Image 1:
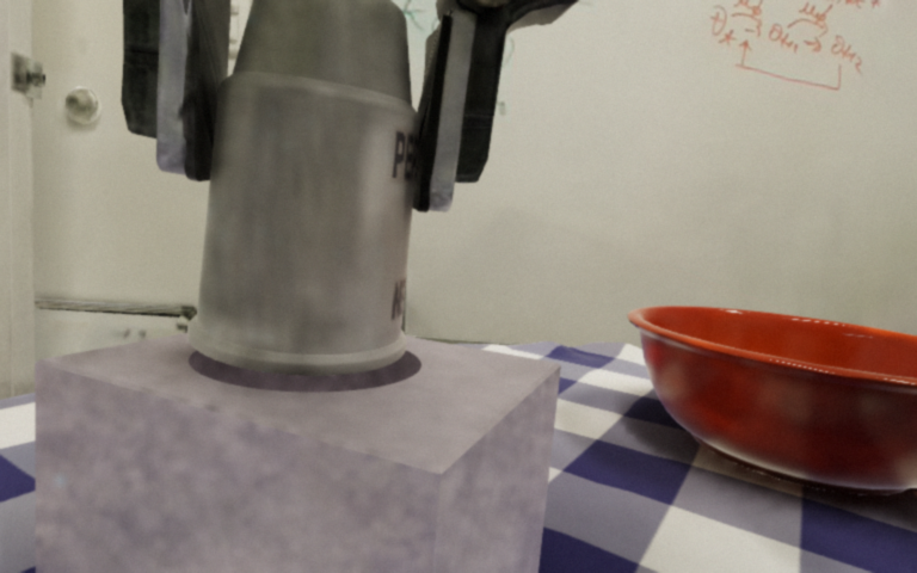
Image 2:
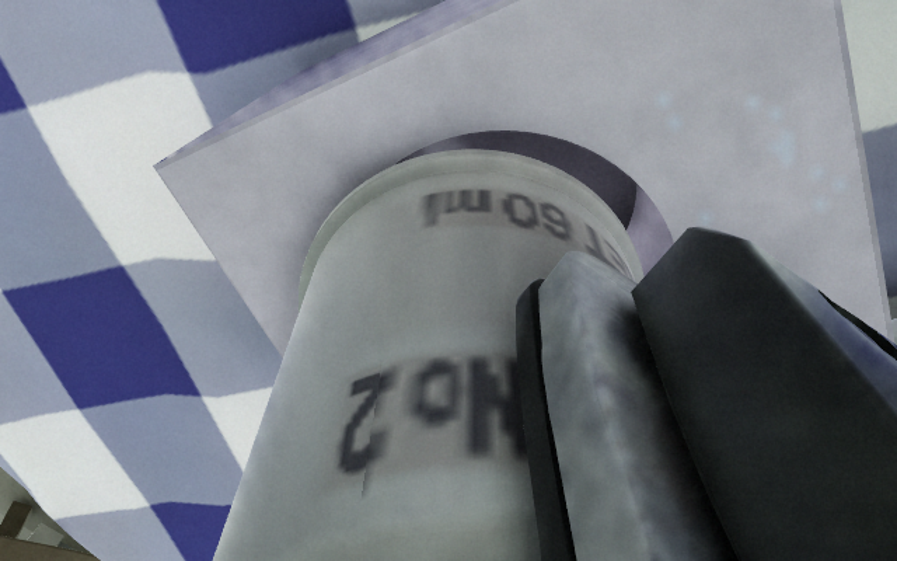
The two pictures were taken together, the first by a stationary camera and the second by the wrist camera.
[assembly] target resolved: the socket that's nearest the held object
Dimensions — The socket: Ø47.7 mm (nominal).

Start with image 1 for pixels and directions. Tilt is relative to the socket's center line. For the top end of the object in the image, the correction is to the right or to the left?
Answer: left
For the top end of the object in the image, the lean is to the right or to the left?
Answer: right
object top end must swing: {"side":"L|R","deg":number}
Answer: {"side":"L","deg":2}
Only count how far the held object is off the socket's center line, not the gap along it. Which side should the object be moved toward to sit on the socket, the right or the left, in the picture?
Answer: right
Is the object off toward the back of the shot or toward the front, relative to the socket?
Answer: Toward the back
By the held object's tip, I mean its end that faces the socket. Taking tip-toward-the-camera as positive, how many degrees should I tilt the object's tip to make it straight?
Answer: 5 degrees
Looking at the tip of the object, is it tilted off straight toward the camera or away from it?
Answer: Away
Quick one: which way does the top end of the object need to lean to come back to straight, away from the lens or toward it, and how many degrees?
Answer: Away from the lens, 5°
